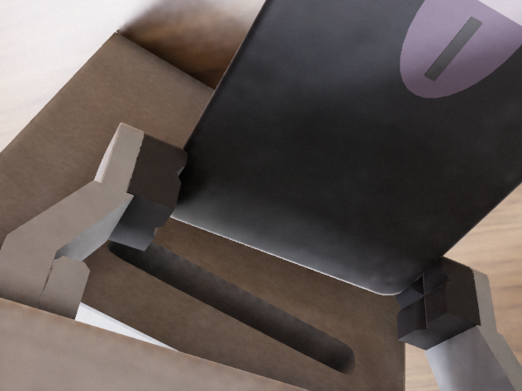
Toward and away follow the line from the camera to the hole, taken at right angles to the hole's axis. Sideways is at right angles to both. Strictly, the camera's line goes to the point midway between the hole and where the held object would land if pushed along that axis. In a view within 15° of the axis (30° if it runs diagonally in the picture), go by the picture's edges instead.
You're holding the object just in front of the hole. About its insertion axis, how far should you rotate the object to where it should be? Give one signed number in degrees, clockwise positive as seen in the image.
+10.9°
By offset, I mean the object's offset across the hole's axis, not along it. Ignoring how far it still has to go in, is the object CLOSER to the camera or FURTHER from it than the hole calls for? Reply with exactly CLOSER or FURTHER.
FURTHER
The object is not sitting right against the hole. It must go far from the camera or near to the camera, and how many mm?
Near to the camera, by 2.9 mm.
